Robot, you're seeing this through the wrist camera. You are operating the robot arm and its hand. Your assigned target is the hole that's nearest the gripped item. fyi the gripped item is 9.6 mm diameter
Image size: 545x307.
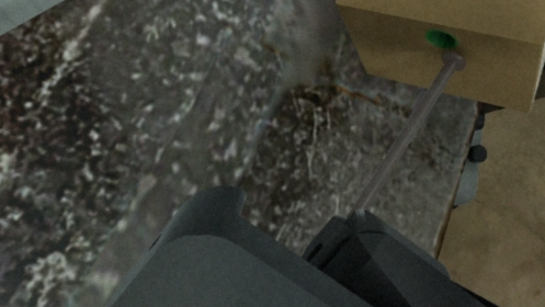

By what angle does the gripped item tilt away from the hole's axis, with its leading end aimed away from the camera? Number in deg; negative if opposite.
1
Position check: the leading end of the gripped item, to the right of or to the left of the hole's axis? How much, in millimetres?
Right, 7 mm
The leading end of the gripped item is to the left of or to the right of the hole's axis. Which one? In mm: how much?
Right, 7 mm
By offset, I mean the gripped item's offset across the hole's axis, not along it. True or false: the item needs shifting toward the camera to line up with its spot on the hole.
True
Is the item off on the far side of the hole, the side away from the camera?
Yes
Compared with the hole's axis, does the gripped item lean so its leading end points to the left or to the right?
Right
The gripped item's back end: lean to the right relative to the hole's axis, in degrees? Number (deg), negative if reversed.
-12
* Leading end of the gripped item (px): (455, 57)
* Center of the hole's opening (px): (441, 39)
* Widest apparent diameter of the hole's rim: 30 px
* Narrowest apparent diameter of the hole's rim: 14 px
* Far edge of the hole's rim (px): (439, 46)
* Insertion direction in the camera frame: [0.35, -0.88, 0.32]
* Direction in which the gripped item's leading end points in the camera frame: [0.53, -0.79, 0.31]
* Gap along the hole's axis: 3 mm
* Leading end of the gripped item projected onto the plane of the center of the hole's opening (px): (457, 51)
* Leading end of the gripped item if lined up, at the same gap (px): (439, 45)
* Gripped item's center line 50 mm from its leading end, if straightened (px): (411, 185)
